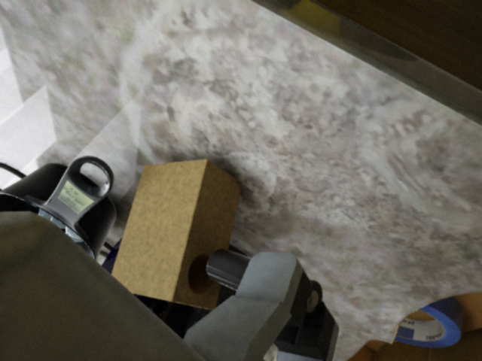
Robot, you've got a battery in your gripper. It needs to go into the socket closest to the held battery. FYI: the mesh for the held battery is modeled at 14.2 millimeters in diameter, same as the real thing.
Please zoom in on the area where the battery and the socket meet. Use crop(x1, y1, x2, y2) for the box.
crop(140, 210, 250, 320)
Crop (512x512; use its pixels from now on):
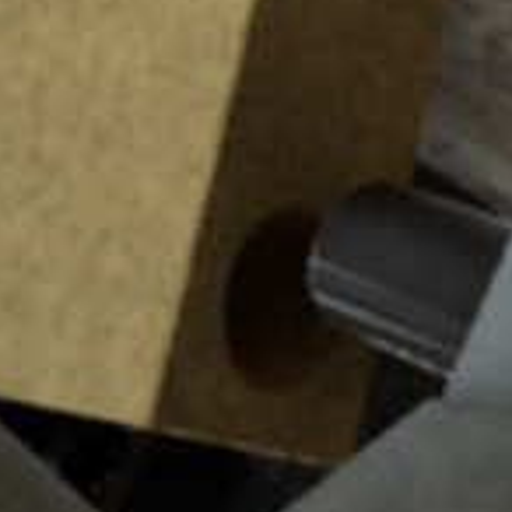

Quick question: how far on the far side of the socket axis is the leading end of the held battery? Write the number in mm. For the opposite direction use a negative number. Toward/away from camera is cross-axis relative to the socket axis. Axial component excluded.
+0.5

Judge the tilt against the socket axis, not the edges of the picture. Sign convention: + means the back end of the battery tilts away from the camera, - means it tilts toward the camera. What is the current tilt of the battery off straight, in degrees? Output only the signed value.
-7

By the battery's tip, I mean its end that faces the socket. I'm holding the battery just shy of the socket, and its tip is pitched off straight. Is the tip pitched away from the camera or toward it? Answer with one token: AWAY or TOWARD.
AWAY
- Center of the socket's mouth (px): x=288, y=300
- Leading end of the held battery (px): x=364, y=252
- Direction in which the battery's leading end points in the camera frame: [-0.69, -0.10, 0.72]
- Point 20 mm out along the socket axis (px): x=455, y=324
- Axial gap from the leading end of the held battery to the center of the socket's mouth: 8.1 mm
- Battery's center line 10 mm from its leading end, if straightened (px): x=449, y=262
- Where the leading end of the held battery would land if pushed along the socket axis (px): x=299, y=245
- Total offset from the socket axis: 5.2 mm
